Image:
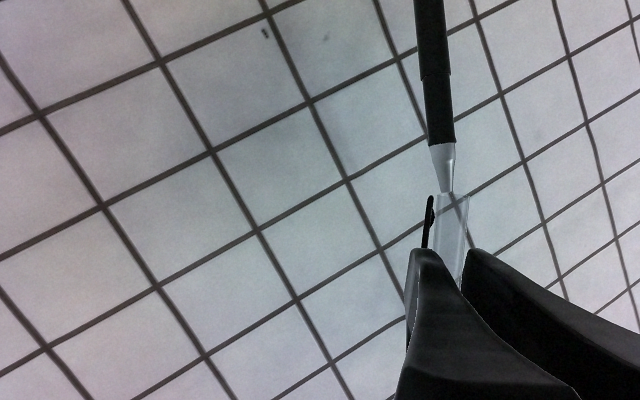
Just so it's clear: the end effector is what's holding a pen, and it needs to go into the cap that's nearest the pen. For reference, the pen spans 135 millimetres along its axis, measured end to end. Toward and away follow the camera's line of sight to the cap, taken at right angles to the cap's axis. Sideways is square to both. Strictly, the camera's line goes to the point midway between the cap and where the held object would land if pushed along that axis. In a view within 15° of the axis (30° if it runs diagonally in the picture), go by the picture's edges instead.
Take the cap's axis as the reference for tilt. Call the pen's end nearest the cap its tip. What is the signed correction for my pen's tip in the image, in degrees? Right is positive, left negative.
-10°
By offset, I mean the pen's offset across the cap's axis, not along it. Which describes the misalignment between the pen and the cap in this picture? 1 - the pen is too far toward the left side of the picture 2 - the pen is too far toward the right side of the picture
1
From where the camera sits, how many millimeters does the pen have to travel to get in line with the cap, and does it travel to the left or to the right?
1.9 mm, to the right
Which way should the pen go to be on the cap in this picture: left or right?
right
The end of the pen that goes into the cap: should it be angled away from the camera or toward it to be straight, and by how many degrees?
Away from the camera, 5°
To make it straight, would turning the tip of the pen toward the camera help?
No
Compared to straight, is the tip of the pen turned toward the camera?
Yes
